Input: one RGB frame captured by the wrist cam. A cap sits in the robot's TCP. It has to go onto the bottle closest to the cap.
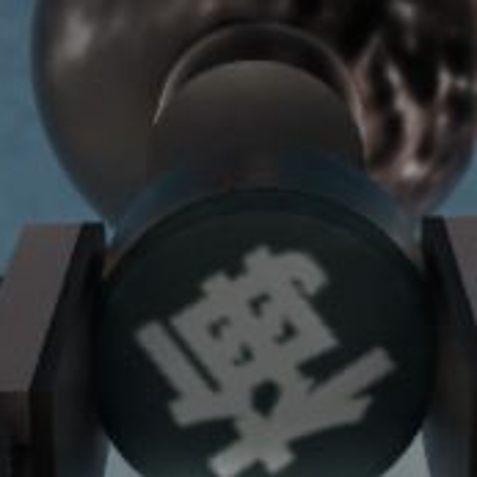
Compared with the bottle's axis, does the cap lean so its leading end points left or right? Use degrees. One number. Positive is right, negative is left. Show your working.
Leading end at (264, 295)
10 mm back along its center line: (264, 340)
If it were straight, that would be at (262, 340)
The difference has a component of 2.1 px right
At about 11.68 px/mm, that's 2.1 / 11.68 = 0.2 mm
Its rear end leans asin(0.2 / 10) = 1° that way, so its leading end points left
Answer: -1
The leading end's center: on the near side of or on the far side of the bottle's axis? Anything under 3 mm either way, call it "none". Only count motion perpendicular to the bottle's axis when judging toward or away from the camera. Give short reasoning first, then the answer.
Leading end at (264, 295), bottle at (256, 166)
Gap along the axis ≈ 33.2 mm
Pushed straight on, it lands at (271, 179)
Its miss has a component of 12.4 px to the far side
Scale that way ≈ 8.69 px/mm
Offset = 12.4 / 8.69 = 1.4 mm
Answer: none
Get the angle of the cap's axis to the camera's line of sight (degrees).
22
